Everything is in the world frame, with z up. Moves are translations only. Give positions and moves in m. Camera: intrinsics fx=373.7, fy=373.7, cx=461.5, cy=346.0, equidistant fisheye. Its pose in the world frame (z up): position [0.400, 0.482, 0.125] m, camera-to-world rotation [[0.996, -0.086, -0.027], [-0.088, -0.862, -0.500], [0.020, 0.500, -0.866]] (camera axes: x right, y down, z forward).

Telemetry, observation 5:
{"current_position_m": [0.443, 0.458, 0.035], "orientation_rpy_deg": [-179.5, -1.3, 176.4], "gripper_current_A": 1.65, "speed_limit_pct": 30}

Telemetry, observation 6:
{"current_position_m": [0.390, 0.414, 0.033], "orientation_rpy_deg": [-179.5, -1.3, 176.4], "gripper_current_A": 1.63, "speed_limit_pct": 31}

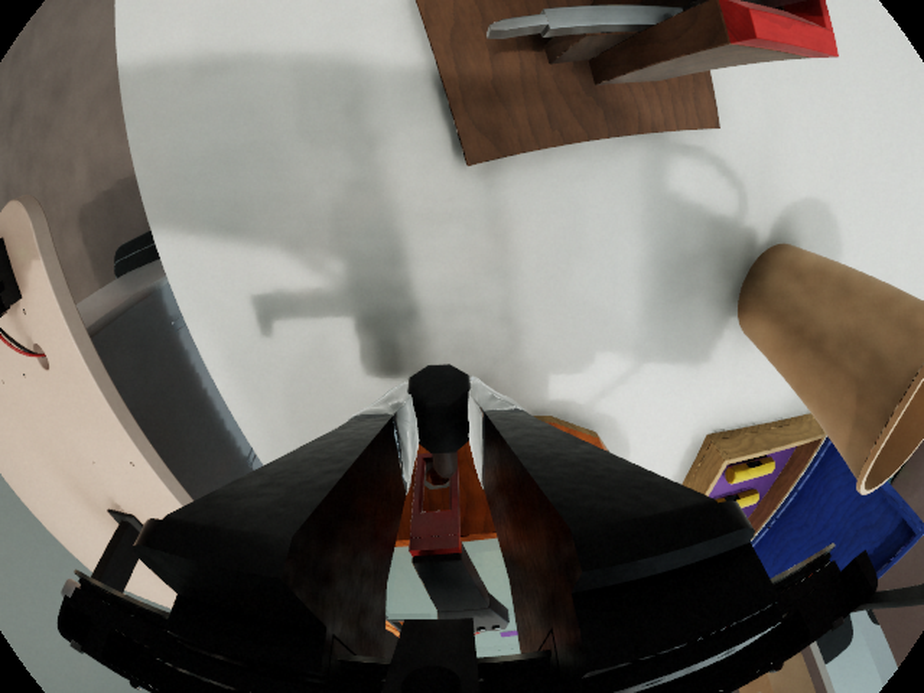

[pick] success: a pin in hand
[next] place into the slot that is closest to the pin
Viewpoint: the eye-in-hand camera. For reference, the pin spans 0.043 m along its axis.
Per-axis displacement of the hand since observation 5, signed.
[-0.053, -0.044, -0.002]
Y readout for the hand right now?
0.414 m
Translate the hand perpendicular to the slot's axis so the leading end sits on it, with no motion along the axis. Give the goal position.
[0.385, 0.414, 0.034]
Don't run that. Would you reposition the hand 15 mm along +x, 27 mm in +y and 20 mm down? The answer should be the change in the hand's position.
[0.015, 0.027, -0.020]
